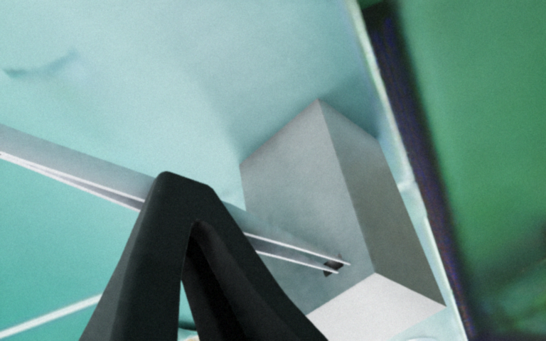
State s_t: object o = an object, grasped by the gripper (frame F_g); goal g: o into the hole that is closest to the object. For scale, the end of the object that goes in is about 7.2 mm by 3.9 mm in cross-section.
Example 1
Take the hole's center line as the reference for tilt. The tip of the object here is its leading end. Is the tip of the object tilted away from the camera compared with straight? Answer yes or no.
no
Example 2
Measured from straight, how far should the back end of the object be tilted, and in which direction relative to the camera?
2°, toward the camera
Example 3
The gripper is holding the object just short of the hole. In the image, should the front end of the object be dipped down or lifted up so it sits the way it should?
down
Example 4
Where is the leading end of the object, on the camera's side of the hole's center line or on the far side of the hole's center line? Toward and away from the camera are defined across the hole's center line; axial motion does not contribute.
camera's side
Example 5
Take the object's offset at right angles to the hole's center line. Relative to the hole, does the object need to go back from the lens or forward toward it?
Back from the lens, 7.4 mm.
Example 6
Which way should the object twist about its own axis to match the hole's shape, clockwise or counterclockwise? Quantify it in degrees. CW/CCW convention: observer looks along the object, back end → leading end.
2° counterclockwise
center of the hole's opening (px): (332, 265)
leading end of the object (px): (343, 268)
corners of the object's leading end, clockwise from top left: (336, 271), (350, 262), (351, 264), (336, 274)
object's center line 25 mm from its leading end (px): (282, 244)
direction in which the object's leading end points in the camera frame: [0.74, 0.35, 0.57]
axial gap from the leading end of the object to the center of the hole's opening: 2.9 mm
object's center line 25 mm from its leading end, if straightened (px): (285, 241)
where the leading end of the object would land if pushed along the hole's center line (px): (349, 270)
